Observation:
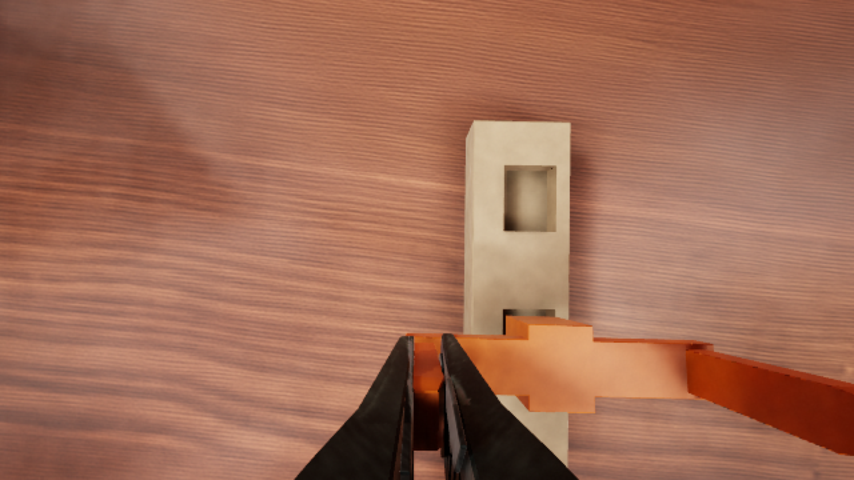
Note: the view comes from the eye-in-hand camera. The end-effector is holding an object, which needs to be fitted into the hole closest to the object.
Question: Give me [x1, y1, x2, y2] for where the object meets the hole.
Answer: [400, 160, 720, 480]
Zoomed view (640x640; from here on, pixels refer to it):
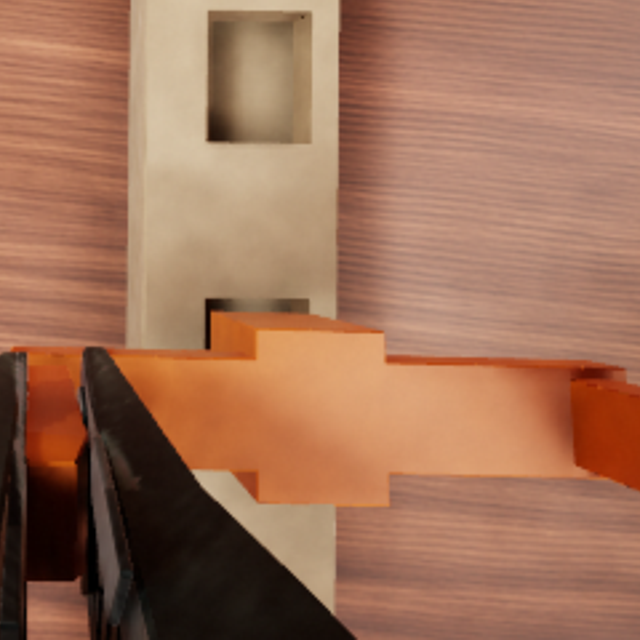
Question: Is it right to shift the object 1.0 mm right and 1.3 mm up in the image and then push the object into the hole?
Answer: No. Tilt the object's rear end 6° down in the image, pivoting on its leading end. Then make that move, and guide it straight in.
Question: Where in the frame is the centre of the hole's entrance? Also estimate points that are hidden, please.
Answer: (256, 365)
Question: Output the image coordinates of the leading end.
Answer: (262, 380)
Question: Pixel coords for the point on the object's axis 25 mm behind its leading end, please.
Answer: (309, 408)
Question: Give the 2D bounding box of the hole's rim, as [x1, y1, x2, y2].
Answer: [203, 297, 310, 432]
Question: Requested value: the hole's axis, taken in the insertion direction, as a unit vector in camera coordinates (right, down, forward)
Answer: [-0.02, 0.01, 1.00]
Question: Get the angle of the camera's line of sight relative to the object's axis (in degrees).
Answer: 20
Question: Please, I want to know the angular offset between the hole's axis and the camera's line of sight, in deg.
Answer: 23
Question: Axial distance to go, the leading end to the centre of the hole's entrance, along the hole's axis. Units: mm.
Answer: 6.8 mm
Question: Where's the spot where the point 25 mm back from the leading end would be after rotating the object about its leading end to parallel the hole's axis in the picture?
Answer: (309, 425)
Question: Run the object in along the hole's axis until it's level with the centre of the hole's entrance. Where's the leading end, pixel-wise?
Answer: (252, 371)
